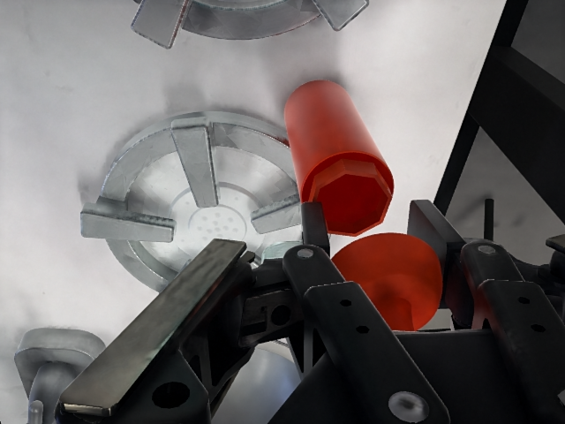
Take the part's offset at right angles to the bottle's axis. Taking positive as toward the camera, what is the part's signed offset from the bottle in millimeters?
-5 mm
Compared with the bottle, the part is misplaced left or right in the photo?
Right
